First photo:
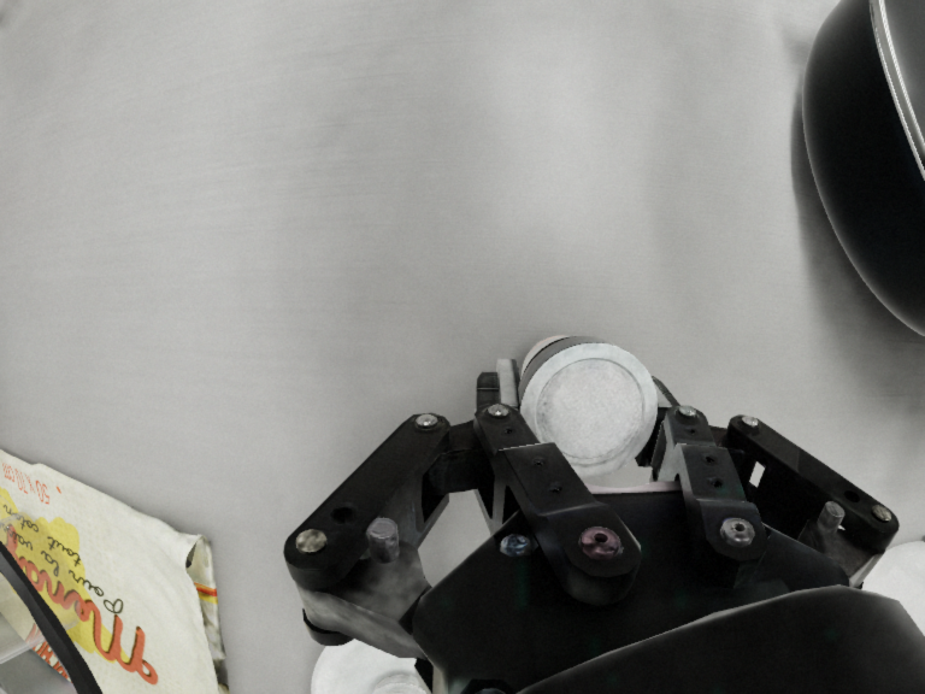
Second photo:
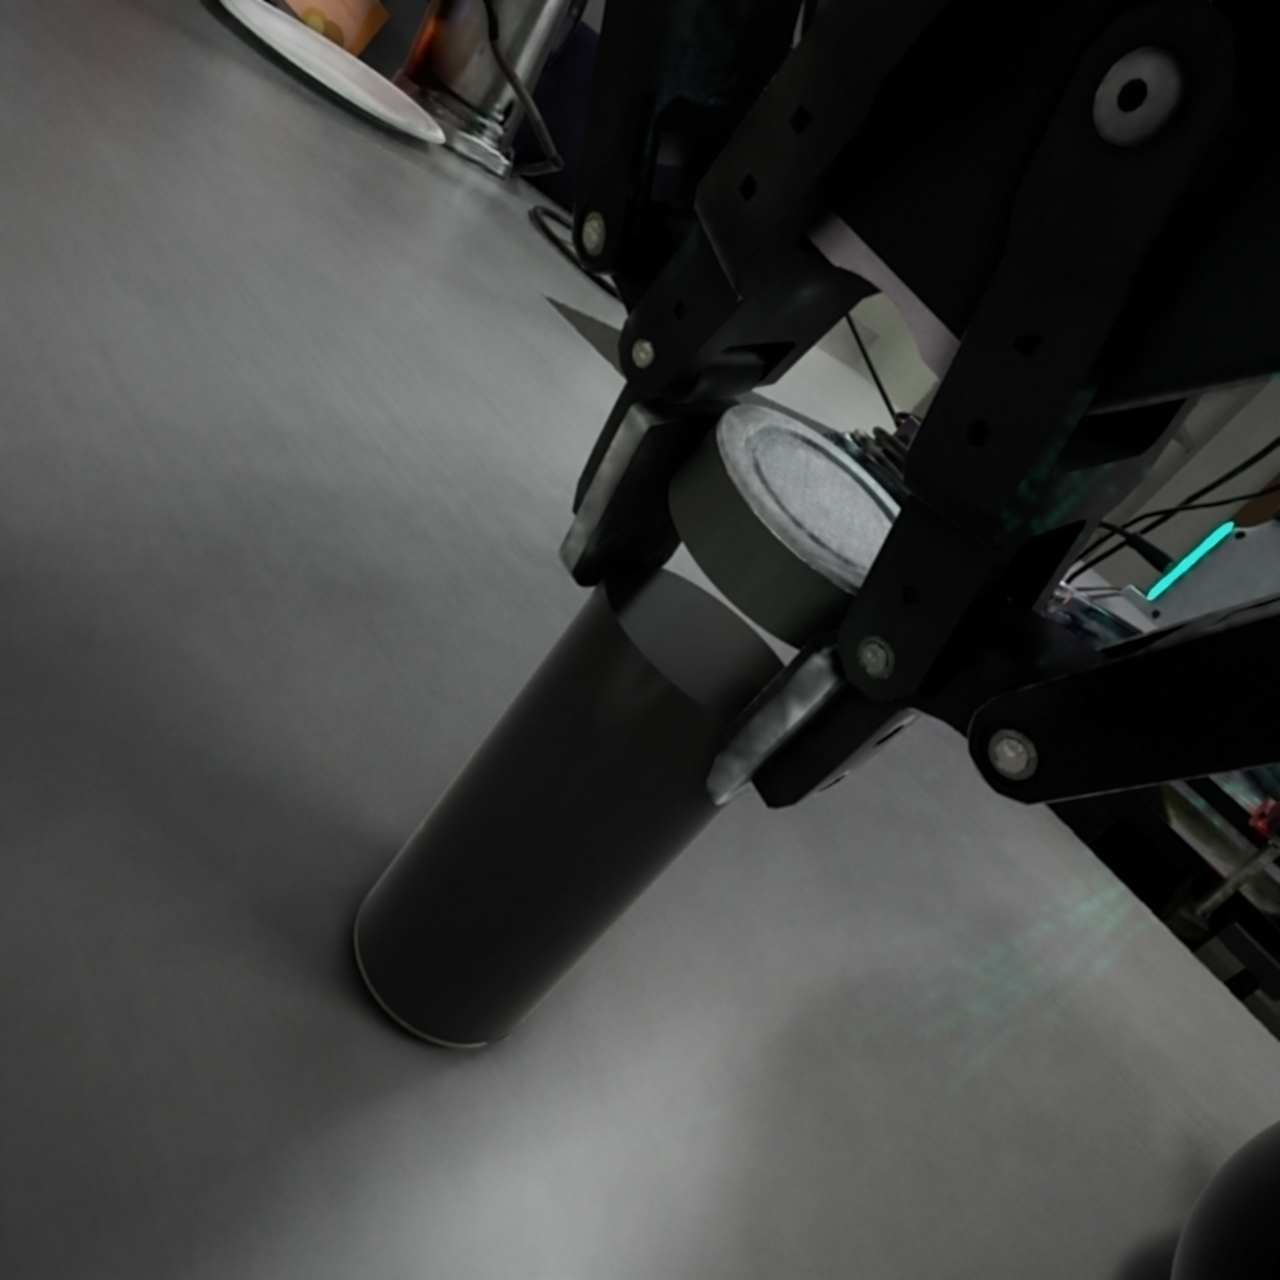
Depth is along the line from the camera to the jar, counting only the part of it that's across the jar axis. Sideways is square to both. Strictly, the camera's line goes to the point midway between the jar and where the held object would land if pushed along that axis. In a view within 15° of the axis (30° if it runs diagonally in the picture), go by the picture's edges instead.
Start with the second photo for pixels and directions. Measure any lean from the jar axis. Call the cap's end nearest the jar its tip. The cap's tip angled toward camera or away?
away
